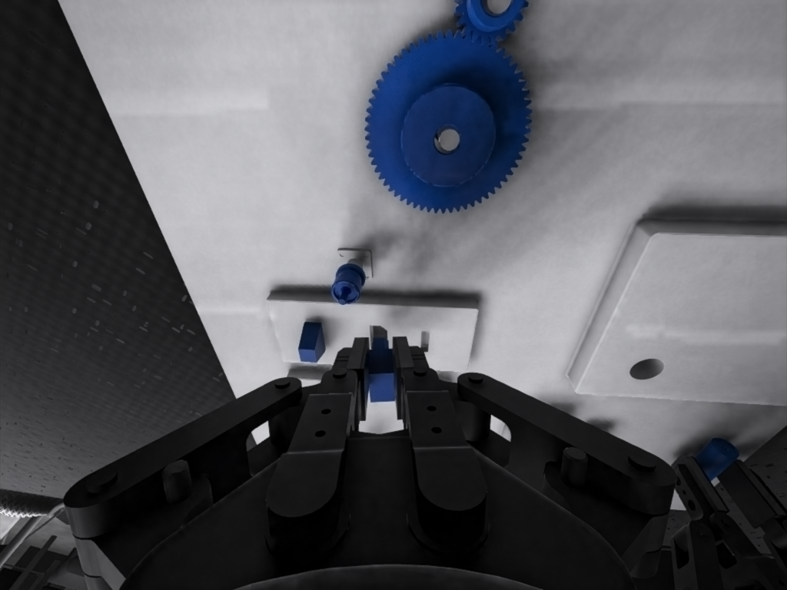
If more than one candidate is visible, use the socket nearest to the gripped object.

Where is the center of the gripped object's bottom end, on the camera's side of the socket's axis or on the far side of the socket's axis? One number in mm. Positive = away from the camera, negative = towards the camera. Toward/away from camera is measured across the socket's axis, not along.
-6
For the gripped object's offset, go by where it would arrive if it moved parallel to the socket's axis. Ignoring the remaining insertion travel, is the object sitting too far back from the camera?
No.
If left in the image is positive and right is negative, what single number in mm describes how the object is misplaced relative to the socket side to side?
-3 mm
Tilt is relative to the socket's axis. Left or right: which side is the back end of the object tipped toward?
Right
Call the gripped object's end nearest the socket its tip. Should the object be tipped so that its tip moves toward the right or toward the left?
Its tip should move toward the right.
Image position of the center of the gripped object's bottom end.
(381, 349)
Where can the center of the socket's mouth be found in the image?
(378, 338)
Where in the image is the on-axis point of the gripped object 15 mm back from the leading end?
(381, 370)
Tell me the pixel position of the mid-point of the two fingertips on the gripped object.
(381, 361)
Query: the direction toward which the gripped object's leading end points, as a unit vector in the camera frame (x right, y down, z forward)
[-0.04, -0.59, 0.81]
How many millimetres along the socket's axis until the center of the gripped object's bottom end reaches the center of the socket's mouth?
14 mm
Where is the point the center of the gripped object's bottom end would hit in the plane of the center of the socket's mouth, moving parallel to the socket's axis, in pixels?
(384, 331)
